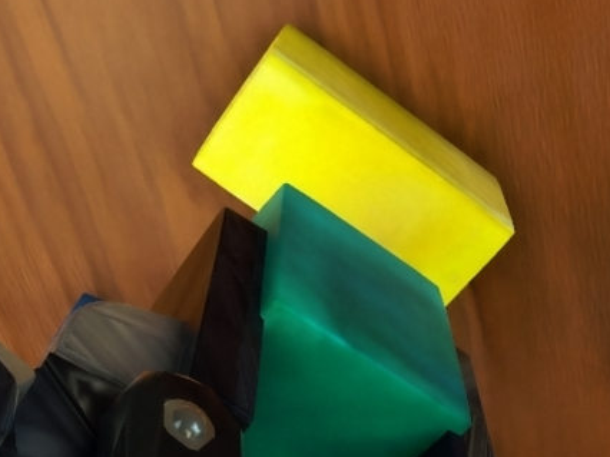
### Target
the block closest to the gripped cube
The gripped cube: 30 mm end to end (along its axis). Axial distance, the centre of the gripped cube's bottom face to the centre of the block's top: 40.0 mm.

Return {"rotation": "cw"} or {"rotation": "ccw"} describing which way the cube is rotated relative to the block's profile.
{"rotation": "cw"}
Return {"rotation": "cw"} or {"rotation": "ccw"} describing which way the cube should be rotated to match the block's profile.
{"rotation": "ccw"}
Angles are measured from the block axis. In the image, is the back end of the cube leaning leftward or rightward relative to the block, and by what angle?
Rightward, 4°
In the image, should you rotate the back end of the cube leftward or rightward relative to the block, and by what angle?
Leftward, 4°
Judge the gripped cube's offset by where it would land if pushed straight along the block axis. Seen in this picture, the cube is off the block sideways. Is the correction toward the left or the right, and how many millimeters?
Toward the right, 7 mm
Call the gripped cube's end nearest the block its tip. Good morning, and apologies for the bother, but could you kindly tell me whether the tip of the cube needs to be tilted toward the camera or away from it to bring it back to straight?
Away
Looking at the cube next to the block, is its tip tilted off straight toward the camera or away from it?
Its tip is tilted off toward the camera.
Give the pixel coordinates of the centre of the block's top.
(353, 199)
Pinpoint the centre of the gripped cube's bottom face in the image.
(305, 298)
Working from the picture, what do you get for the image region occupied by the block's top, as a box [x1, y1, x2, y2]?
[188, 50, 518, 328]
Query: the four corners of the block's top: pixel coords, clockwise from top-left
(270, 50), (518, 233), (426, 328), (188, 165)
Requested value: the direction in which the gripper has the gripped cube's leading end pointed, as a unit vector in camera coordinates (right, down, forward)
[0.03, -0.50, 0.87]
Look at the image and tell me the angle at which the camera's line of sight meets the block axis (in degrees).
23°
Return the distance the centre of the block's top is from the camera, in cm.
15.7 cm
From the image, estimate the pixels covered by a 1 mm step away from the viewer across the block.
4.7
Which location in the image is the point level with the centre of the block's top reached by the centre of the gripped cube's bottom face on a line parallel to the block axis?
(320, 197)
